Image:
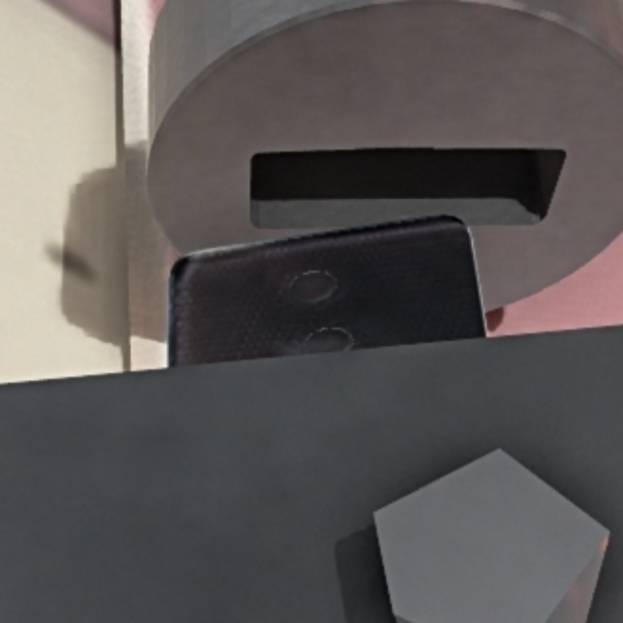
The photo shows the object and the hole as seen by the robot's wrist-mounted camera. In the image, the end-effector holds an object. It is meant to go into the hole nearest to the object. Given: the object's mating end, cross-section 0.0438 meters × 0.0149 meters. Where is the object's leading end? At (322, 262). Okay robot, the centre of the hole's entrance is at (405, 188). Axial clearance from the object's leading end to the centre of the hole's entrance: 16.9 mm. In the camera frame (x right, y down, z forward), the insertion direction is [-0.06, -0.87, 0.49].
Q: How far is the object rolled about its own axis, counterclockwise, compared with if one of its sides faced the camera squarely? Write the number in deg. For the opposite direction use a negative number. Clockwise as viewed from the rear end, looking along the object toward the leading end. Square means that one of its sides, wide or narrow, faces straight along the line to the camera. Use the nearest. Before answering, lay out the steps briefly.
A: Across its leading end, its midline runs from (185, 282) to (461, 241)
Square to the camera, that would run from (183, 272) to (461, 252)
So it's rolled about 6° counterclockwise
Final answer: 6

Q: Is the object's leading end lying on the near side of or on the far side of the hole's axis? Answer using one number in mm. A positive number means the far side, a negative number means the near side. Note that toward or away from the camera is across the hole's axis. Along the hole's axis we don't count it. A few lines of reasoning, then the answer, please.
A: Leading end at (322, 262), hole at (405, 188)
Gap along the axis ≈ 16.9 mm
Pushed straight in, it lands at (316, 172)
Its miss has a component of 24.3 px to the near side
Scale that way ≈ 4.15 px/mm
Offset = 24.3 / 4.15 = 5.9 mm
Final answer: -5.9

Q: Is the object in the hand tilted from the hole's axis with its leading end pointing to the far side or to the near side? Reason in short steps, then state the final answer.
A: Leading end at (322, 262)
10 mm back along its center line: (326, 314)
If it were straight, that would be at (326, 319)
The difference has a component of 4.3 px to the near side
At about 3.91 px/mm, that's 4.3 / 3.91 = 1.1 mm
Its rear end leans asin(1.1 / 10) = 6° that way, so its leading end points to the far side
Final answer: far side

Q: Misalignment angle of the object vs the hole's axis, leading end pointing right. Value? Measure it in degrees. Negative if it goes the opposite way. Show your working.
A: Leading end at (322, 262)
10 mm back along its center line: (326, 314)
If it were straight, that would be at (326, 319)
The difference has a component of 0.8 px right
At about 7.0 px/mm, that's 0.8 / 7.0 = 0.1 mm
Its rear end leans asin(0.1 / 10) = 1° that way, so its leading end points left
Final answer: -1

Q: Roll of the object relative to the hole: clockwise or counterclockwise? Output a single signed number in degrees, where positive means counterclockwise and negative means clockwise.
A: 11
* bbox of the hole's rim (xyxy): [249, 145, 569, 229]
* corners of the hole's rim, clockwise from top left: (249, 149), (569, 145), (547, 224), (250, 229)
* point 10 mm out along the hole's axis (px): (410, 240)
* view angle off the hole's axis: 51°
